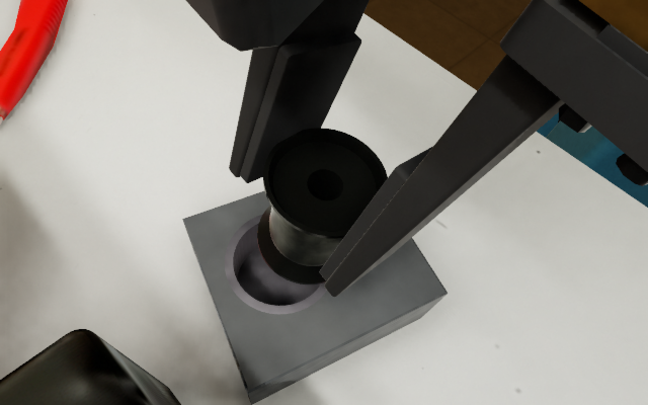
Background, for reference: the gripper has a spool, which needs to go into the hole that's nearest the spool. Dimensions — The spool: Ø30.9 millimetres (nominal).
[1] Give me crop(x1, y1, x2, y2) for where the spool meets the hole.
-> crop(210, 120, 420, 330)
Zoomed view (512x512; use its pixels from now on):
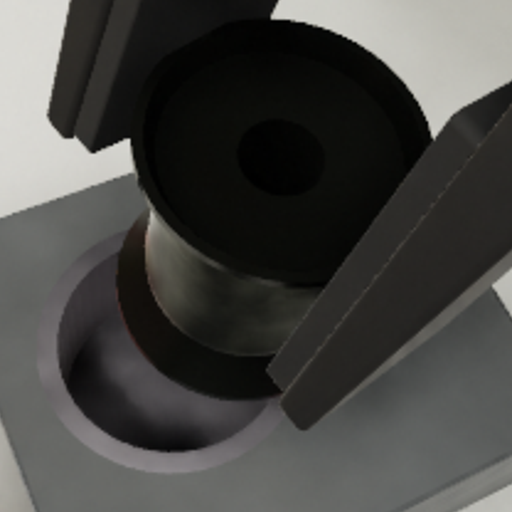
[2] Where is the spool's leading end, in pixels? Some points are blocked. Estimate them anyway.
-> (238,284)
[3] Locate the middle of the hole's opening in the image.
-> (173,339)
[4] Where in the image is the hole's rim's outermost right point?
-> (286,352)
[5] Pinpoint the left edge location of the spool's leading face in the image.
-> (117,266)
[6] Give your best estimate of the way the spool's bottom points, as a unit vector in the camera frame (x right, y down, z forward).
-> [-0.18, 0.49, 0.85]
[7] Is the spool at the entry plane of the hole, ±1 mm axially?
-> no
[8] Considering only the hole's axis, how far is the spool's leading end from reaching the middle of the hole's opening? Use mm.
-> 14.1 mm
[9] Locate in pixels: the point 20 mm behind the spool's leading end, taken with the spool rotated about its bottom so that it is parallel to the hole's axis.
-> (252,203)
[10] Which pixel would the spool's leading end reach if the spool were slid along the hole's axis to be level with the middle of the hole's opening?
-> (230,329)
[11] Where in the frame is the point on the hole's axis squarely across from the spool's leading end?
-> (176,294)
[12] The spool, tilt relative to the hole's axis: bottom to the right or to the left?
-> left
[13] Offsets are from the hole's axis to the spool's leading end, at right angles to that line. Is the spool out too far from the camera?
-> Yes
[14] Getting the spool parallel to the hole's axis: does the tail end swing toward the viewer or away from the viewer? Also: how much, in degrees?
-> 1° away
